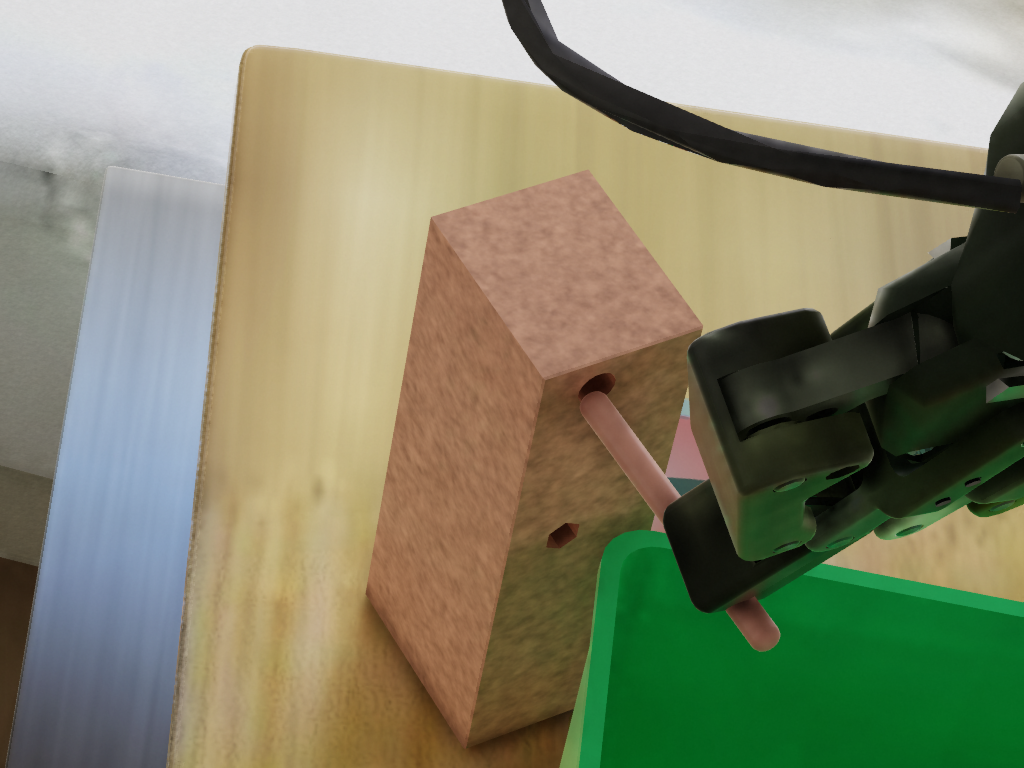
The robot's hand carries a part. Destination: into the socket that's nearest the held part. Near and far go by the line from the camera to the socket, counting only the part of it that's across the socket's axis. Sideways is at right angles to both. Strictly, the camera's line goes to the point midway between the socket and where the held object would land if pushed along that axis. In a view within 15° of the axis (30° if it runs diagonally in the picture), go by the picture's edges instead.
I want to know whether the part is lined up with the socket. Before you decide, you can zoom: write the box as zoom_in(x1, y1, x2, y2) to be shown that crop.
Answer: zoom_in(510, 350, 680, 520)
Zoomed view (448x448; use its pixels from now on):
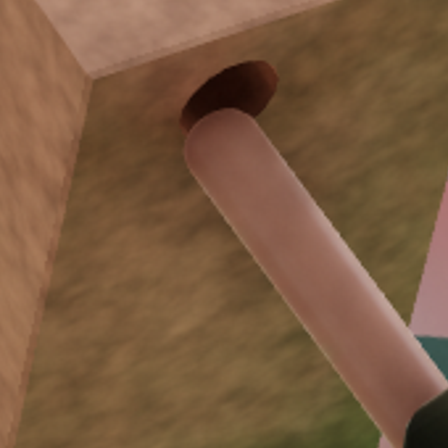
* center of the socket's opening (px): (228, 101)
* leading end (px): (208, 127)
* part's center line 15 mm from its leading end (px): (313, 270)
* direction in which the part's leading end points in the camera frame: [-0.50, -0.69, 0.52]
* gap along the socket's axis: 1 mm
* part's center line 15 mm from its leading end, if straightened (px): (310, 271)
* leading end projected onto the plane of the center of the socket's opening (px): (198, 112)
